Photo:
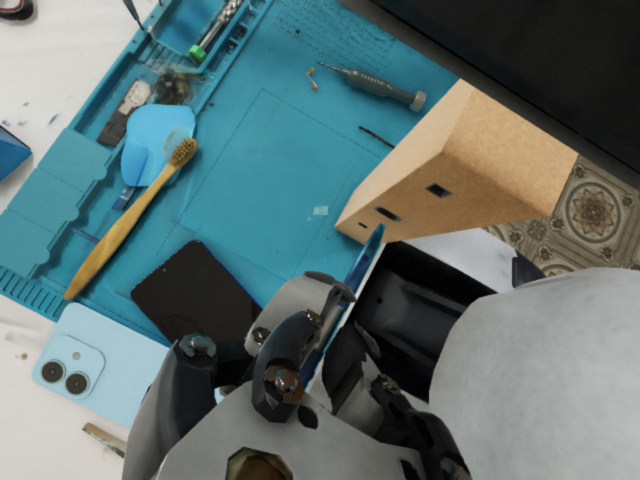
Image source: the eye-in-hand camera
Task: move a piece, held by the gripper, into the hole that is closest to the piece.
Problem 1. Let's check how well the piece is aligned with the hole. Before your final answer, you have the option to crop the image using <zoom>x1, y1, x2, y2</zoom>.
<zoom>340, 170, 440, 270</zoom>
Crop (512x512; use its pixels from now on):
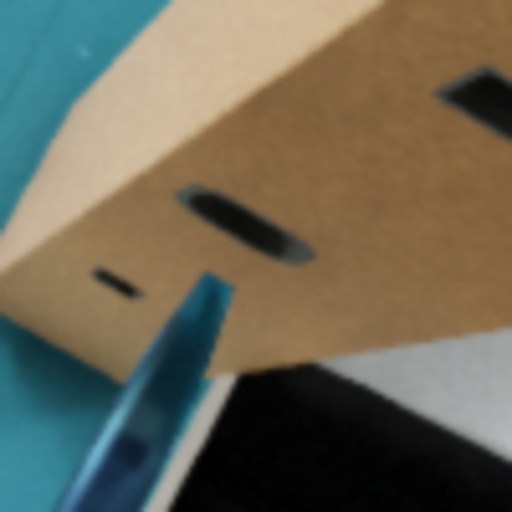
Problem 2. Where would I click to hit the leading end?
(219, 279)
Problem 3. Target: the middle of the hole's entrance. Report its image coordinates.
(244, 225)
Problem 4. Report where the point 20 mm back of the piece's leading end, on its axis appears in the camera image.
(130, 448)
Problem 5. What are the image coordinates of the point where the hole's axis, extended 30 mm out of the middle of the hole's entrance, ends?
(113, 472)
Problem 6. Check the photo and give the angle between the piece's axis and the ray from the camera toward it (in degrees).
76°
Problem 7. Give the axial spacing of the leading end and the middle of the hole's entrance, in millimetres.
7.3 mm
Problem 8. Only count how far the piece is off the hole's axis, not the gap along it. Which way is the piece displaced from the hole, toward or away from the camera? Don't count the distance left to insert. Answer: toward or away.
toward
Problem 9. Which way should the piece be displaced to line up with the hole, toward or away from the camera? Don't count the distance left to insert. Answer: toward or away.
away
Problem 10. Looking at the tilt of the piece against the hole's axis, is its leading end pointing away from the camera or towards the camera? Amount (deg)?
towards, 1°
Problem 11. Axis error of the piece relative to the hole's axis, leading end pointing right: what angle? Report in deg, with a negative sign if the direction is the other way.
0
